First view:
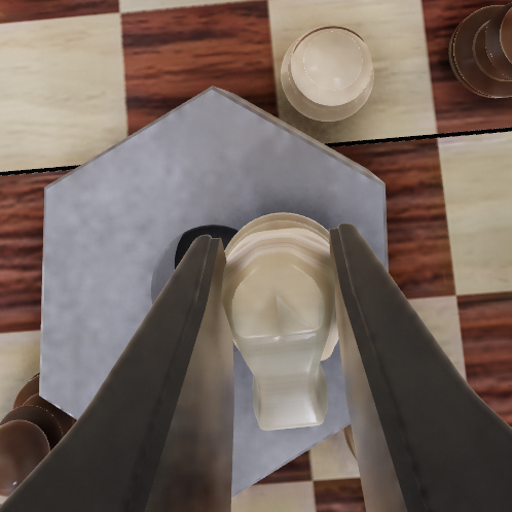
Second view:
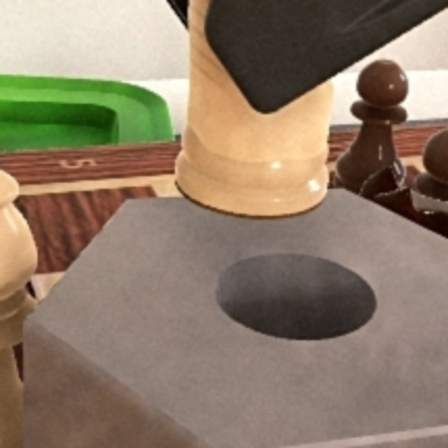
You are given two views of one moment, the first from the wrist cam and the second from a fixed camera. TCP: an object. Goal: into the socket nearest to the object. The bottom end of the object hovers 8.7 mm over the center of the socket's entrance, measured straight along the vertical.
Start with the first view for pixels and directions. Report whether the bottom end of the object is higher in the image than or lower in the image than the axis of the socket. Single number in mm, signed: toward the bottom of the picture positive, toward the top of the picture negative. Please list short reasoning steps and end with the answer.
Leading end at (283, 278), socket at (212, 289)
Gap along the axis ≈ 8.7 mm
Pushed straight in, it lands at (285, 267)
Its miss has a component of 23.2 px toward the top of the picture
Scale that way ≈ 7.06 px/mm
Offset = 23.2 / 7.06 = 3.3 mm
Answer: -3.3

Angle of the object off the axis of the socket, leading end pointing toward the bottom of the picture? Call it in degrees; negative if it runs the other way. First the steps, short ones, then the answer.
Leading end at (283, 278)
30 mm back along its center line: (282, 342)
If it were straight, that would be at (275, 335)
The difference has a component of 7.0 px toward the bottom of the picture
At about 10.43 px/mm, that's 7.0 / 10.43 = 0.7 mm
Its rear end leans asin(0.7 / 30) = 1° that way, so its leading end points toward the top of the picture
Answer: -1

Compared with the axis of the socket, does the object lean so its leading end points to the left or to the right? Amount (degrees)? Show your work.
Leading end at (283, 278)
30 mm back along its center line: (282, 342)
If it were straight, that would be at (275, 335)
The difference has a component of 7.7 px to the right
At about 9.87 px/mm, that's 7.7 / 9.87 = 0.8 mm
Its rear end leans asin(0.8 / 30) = 2° that way, so its leading end points to the left
Answer: left, 2 degrees

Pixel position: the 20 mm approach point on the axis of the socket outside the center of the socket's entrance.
(194, 322)

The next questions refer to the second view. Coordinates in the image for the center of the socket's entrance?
(295, 294)

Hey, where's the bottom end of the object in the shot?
(250, 185)

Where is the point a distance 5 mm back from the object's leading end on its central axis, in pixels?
(255, 146)

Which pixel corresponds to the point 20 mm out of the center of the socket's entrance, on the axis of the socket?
(314, 134)

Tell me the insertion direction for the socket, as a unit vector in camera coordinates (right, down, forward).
[-0.12, 0.89, 0.43]

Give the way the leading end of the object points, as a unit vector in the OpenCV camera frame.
[-0.13, 0.91, 0.40]

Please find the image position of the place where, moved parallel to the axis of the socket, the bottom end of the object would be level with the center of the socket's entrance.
(245, 249)

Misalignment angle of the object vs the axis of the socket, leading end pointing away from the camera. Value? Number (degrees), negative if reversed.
-2

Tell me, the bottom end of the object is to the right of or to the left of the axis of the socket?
left

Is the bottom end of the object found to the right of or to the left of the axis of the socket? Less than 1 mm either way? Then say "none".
left

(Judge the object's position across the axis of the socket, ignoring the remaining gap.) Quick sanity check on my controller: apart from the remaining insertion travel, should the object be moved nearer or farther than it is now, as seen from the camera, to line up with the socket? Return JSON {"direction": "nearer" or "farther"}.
{"direction": "nearer"}
